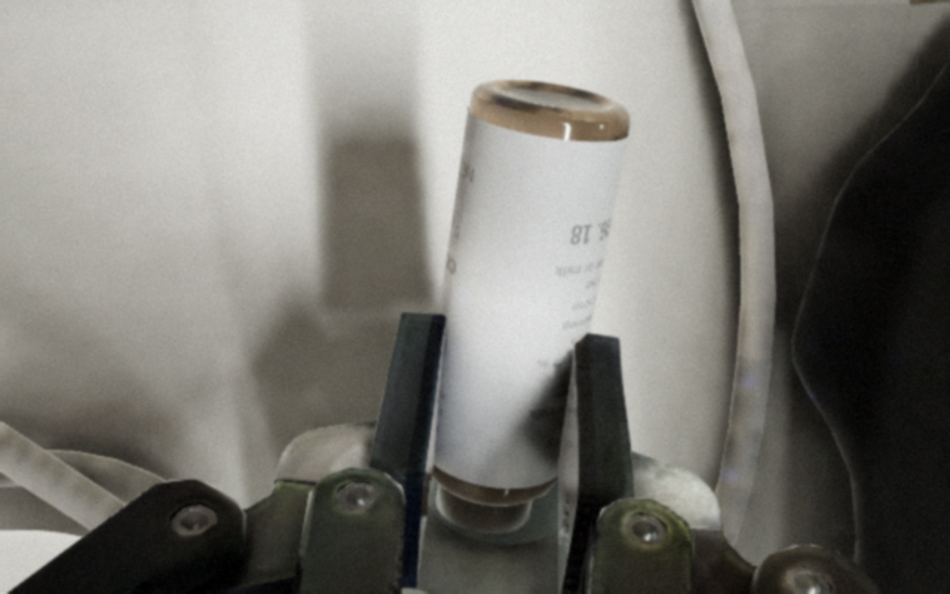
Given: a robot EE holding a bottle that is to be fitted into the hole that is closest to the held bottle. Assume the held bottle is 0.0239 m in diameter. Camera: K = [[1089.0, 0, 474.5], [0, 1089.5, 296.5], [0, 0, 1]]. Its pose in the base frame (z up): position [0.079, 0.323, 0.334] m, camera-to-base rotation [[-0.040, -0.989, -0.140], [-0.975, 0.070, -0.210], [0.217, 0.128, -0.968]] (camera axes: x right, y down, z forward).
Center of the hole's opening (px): (498, 497)
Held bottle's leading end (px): (482, 506)
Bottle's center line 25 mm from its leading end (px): (505, 372)
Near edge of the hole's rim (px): (493, 543)
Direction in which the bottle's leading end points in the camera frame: [-0.14, 0.92, 0.36]
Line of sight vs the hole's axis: 53°
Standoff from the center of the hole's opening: 1.9 mm
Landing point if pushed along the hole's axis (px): (481, 515)
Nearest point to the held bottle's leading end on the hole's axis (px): (499, 489)

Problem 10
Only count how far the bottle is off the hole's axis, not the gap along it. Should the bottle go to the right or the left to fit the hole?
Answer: It should go to the right.

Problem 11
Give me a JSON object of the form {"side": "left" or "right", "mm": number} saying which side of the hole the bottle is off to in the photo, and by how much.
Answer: {"side": "left", "mm": 2.5}

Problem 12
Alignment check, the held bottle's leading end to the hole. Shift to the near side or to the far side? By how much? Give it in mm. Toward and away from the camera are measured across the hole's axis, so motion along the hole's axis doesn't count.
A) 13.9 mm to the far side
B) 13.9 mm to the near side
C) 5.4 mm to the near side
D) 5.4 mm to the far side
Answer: D

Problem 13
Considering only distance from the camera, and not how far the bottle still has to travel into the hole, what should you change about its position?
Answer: Move it farther from the camera

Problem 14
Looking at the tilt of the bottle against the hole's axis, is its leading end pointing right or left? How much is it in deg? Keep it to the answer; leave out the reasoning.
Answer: 2° left

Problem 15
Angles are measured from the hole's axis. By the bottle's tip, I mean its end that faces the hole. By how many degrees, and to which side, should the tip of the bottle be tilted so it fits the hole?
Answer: 2° to the right

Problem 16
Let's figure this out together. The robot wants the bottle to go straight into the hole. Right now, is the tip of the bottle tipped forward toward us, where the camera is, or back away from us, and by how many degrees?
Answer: Forward toward us, 5 degrees.

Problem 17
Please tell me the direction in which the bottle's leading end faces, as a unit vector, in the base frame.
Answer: [-0.96, 0.13, -0.26]

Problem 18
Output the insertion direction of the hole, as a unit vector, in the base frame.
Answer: [-0.94, 0.06, -0.34]

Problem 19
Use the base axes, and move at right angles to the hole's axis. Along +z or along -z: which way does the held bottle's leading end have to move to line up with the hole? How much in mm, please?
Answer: 4.2 mm -z

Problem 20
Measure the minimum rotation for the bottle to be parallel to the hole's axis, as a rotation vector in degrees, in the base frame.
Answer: [-2, -5, 3]
